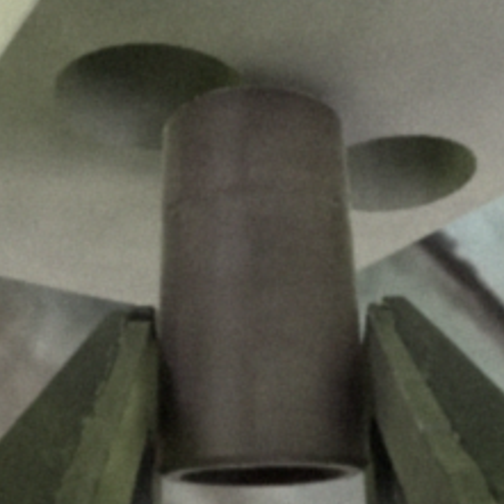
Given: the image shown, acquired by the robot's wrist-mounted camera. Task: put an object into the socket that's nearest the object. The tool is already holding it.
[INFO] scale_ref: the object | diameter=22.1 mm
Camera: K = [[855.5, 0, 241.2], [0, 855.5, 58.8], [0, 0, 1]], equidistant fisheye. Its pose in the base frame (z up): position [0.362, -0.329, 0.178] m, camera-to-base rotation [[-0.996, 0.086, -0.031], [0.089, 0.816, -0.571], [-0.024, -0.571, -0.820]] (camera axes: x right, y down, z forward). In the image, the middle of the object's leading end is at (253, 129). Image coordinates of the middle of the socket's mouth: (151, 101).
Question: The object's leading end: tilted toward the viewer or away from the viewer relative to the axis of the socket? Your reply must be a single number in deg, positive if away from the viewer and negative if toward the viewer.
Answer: 0.3

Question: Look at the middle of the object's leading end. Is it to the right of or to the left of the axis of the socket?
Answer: right

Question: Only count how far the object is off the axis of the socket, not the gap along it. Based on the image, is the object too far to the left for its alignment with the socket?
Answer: No

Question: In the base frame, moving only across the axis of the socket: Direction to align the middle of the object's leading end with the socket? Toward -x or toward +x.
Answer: +x

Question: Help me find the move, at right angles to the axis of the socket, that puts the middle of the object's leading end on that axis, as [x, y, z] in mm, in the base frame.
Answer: [12.1, -0.8, 5.1]

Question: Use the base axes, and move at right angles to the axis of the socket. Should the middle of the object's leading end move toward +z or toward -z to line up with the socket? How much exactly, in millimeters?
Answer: +z, 5.1 mm

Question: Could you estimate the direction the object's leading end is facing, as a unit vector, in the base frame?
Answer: [-0.07, -1.00, 0.00]

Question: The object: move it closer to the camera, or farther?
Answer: Closer

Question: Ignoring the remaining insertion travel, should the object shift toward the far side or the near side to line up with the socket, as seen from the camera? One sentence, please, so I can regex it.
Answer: It should shift toward the near side.

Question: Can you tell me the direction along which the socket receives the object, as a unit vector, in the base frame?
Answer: [-0.07, -1.00, 0.00]
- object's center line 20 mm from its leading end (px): (257, 280)
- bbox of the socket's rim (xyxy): [51, 42, 251, 149]
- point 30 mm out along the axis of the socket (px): (143, 344)
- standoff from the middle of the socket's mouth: 1.2 mm
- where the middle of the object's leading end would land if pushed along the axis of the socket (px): (253, 120)
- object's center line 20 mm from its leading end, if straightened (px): (258, 281)
